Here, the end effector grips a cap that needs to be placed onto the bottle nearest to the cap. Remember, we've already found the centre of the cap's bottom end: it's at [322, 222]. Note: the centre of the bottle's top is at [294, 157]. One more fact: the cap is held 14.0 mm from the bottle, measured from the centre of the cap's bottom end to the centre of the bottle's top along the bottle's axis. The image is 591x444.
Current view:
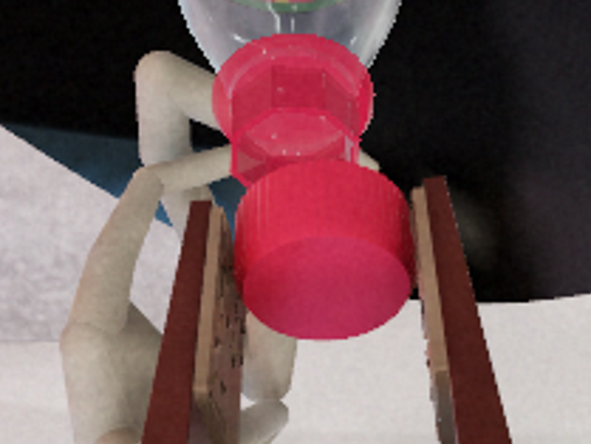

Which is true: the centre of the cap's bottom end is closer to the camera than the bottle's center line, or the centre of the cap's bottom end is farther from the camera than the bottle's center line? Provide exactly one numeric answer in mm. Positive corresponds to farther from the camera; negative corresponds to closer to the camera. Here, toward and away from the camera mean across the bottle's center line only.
3.2
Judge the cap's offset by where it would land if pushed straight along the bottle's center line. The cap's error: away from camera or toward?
Away from the camera.
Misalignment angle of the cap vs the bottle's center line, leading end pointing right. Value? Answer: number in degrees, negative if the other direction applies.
0
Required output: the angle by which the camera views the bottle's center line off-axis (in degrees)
41
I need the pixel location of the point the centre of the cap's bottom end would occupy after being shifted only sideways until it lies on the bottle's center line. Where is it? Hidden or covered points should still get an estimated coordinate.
[296, 210]
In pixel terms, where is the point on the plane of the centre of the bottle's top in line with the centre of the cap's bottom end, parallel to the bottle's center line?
[319, 169]
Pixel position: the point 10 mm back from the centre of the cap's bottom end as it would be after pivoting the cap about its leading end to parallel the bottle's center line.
[325, 264]
